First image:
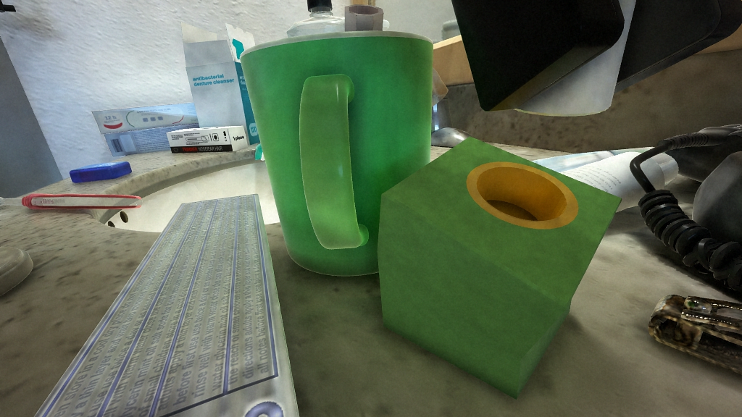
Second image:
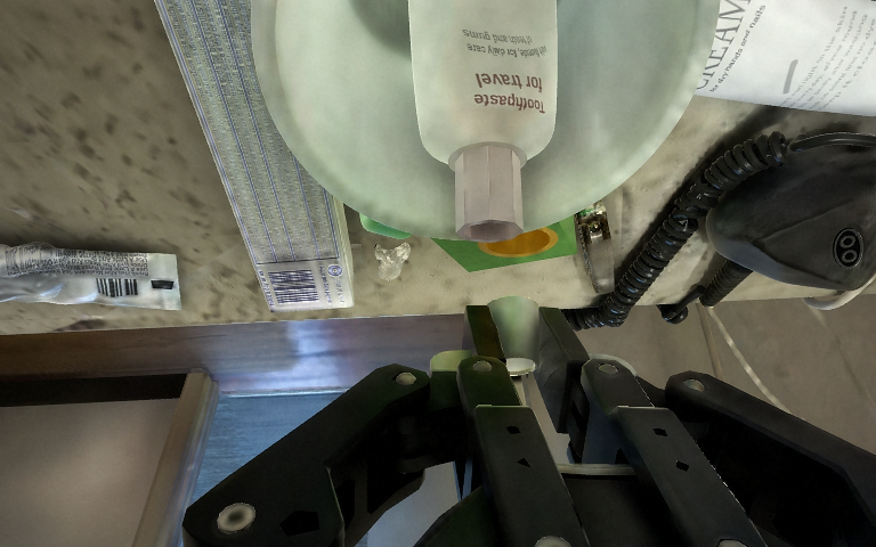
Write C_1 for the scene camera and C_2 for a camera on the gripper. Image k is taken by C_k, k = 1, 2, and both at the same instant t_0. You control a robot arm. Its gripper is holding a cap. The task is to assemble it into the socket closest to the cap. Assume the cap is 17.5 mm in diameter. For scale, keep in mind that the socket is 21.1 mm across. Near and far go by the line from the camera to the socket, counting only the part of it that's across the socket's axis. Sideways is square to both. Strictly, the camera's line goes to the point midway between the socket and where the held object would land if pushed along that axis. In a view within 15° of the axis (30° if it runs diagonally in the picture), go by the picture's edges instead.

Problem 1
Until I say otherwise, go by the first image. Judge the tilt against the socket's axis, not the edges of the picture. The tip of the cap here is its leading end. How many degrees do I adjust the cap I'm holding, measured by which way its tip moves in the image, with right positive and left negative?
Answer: -10.6°
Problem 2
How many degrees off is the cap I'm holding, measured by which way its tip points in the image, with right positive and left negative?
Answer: 10.6°
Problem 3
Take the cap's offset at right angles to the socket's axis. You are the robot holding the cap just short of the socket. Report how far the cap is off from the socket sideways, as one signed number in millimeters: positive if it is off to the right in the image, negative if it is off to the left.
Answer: -1.0 mm
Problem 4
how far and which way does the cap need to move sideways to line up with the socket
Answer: 1.0 mm right
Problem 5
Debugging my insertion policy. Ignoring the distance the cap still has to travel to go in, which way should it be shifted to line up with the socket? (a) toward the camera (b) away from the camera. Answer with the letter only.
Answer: b
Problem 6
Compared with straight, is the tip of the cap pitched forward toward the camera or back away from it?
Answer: The tip is pitched forward toward the camera.
